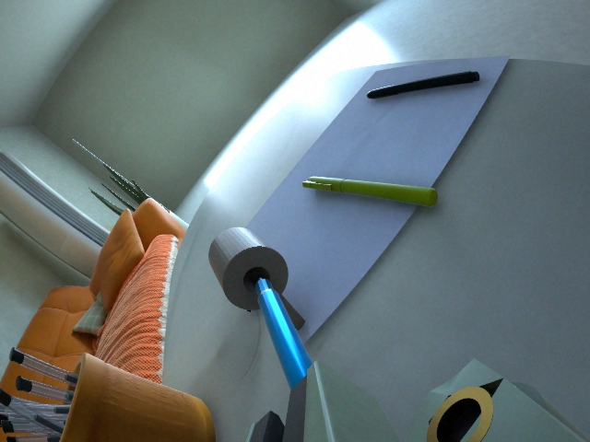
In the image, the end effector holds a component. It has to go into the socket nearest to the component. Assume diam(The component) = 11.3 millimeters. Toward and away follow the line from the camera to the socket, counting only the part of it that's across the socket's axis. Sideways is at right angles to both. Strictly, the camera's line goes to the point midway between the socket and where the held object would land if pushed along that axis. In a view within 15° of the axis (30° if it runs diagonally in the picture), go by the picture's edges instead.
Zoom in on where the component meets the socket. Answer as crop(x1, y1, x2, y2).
crop(210, 240, 310, 340)
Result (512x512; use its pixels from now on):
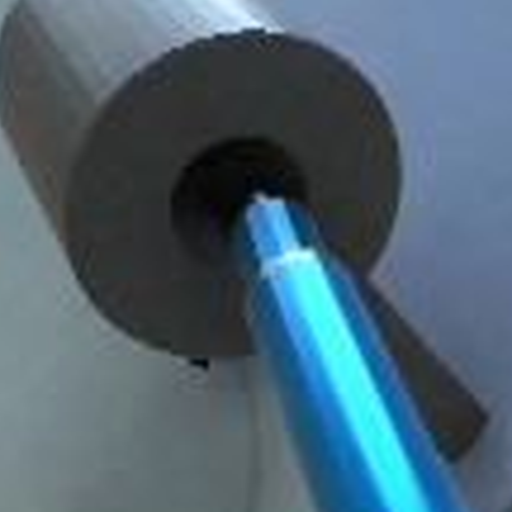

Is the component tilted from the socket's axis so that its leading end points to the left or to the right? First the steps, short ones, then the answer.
Leading end at [258, 198]
50 mm back along its center line: [364, 454]
If it were straight, that would be at [454, 418]
The difference has a component of 90.2 px to the left
At about 11.74 px/mm, that's 90.2 / 11.74 = 7.7 mm
Its tail end leans asin(7.7 / 50) = 9° that way, so its leading end points to the right
Final answer: right
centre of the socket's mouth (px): [239, 204]
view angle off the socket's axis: 30 degrees
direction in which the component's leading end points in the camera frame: [-0.28, -0.26, 0.92]
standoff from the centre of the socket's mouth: 0.8 mm
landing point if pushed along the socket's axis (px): [255, 195]
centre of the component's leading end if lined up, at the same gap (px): [242, 206]
